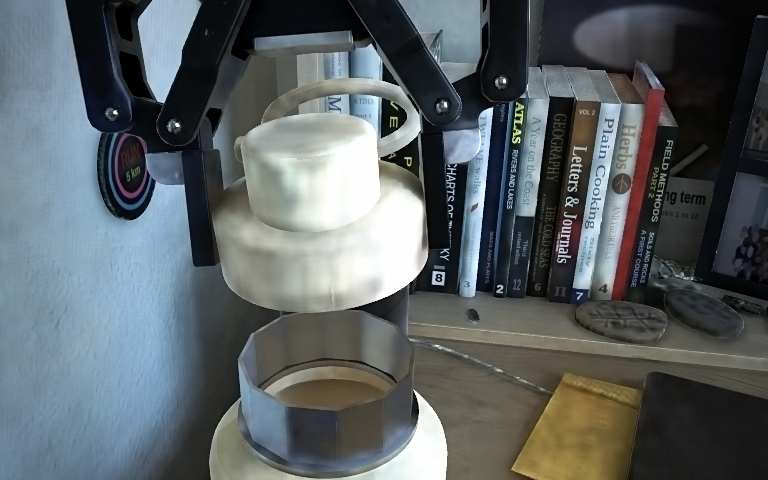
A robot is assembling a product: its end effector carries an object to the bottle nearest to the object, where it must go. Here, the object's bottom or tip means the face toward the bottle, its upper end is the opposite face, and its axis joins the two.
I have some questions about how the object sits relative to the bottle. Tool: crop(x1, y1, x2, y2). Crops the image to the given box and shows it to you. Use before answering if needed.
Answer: crop(100, 10, 540, 450)
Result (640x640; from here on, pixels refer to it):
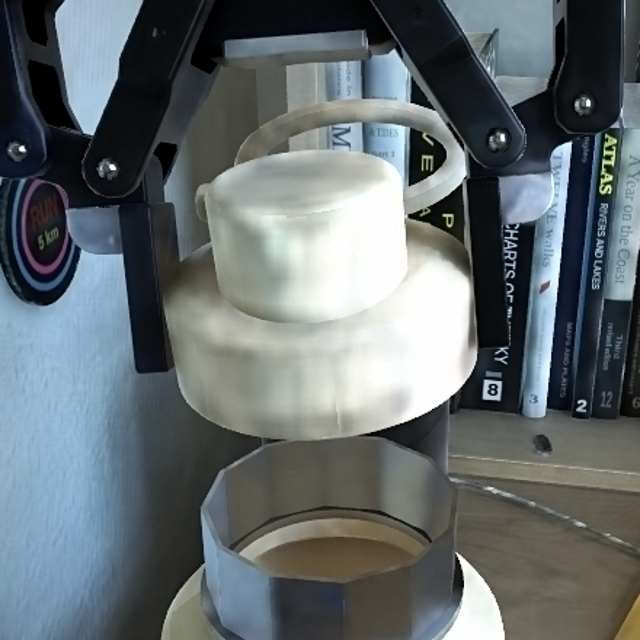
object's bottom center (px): (329, 359)
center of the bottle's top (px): (332, 499)
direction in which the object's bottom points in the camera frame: [0.06, 0.88, 0.47]
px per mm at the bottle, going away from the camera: 2.4
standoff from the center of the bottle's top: 36.1 mm
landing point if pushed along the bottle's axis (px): (331, 486)
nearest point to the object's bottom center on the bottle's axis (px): (330, 370)
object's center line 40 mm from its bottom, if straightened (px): (325, 197)
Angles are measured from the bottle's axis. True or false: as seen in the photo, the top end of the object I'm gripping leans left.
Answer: True
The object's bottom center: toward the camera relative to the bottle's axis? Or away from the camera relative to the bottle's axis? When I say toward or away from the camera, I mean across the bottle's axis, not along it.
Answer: away
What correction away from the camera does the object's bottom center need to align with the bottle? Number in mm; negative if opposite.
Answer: -5.8
